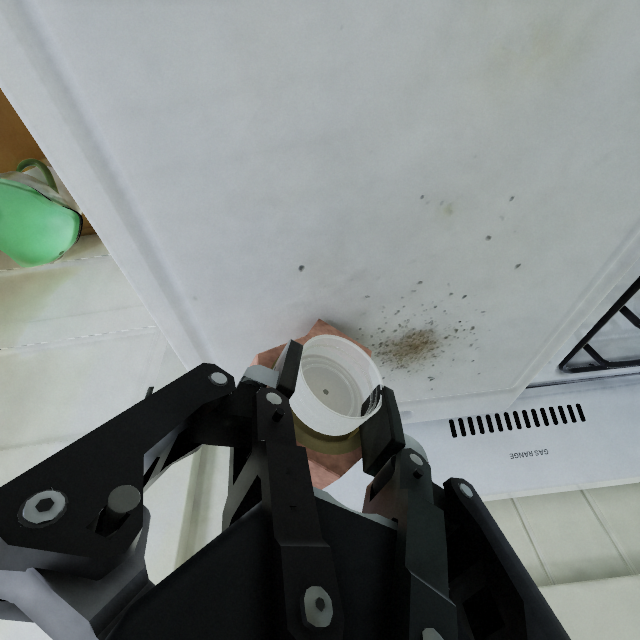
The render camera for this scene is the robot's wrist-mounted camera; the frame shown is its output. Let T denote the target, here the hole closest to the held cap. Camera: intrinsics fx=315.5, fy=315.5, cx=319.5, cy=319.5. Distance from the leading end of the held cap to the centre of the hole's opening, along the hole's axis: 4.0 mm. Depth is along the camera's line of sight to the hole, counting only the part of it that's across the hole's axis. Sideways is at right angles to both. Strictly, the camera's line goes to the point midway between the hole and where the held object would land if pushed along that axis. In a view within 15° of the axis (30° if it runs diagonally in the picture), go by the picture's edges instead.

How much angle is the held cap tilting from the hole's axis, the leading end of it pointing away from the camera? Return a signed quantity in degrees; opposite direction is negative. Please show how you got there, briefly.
Leading end at (325,392)
10 mm back along its center line: (334,382)
If it were straight, that would be at (334,382)
The difference has a component of 0.1 px further from the camera
At about 1.56 px/mm, that's 0.1 / 1.56 = 0.1 mm
Its rear end leans asin(0.1 / 10) = 1° that way, so its leading end points nearer to the camera
Answer: -1

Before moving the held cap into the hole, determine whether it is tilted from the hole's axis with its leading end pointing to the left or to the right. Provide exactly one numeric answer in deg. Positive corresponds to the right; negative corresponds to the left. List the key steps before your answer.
Leading end at (325,392)
10 mm back along its center line: (334,382)
If it were straight, that would be at (334,382)
The difference has a component of 0.0 px to the right
At about 2.17 px/mm, that's 0.0 / 2.17 = 0.0 mm
Its rear end leans asin(0.0 / 10) = 0° that way
Answer: 0

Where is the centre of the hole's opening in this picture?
(323,394)

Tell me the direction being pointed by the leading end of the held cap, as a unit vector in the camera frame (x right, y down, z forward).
[-0.45, 0.63, 0.63]

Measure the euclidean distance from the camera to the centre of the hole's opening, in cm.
16.3 cm

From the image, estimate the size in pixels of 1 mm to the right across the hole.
2.0

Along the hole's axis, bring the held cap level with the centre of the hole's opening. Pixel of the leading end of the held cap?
(321,396)
